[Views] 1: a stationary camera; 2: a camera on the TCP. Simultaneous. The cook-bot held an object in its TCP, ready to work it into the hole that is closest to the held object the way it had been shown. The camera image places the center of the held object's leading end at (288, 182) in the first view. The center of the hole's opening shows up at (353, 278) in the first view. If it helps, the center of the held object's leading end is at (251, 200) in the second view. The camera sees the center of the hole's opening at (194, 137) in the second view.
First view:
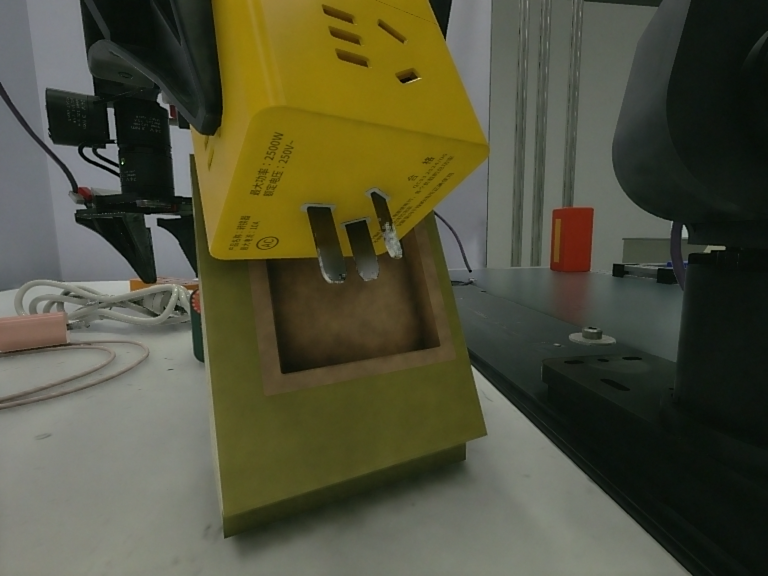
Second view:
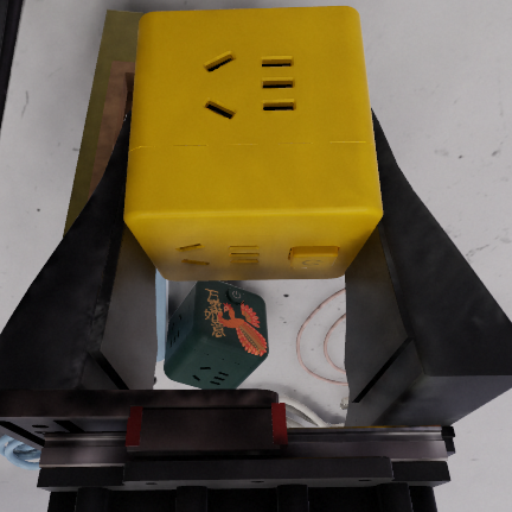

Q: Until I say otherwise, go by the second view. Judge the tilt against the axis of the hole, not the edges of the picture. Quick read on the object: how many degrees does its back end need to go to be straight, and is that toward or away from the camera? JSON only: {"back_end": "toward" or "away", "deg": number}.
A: {"back_end": "away", "deg": 6.3}
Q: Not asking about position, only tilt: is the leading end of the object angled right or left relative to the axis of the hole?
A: Right
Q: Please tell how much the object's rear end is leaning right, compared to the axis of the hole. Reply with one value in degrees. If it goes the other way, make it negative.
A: -6.8
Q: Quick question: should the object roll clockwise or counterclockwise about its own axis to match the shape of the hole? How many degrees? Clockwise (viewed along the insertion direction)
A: 1.9° clockwise
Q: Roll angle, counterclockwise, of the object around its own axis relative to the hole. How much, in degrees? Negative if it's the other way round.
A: 1.9
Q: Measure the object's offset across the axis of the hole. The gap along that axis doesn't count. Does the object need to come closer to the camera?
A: No.
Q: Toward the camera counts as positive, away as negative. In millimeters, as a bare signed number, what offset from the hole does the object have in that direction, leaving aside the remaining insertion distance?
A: 32
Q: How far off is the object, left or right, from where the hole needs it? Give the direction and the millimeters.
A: 24 mm right
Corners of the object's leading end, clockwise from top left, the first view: (188, 100), (341, 127), (379, 256), (213, 260)
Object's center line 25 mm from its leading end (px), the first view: (314, 132)
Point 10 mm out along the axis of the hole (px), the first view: (363, 270)
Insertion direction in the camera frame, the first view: [-0.40, 0.28, 0.87]
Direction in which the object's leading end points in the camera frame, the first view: [-0.49, 0.38, 0.78]
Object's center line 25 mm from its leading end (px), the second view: (251, 167)
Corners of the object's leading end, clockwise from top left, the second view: (174, 130), (326, 126), (338, 279), (168, 282)
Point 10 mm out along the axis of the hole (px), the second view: (195, 121)
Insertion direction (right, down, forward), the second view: [-0.09, 0.44, 0.89]
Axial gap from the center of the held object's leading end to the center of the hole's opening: 11 mm
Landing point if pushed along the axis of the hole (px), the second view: (248, 214)
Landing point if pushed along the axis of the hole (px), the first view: (283, 197)
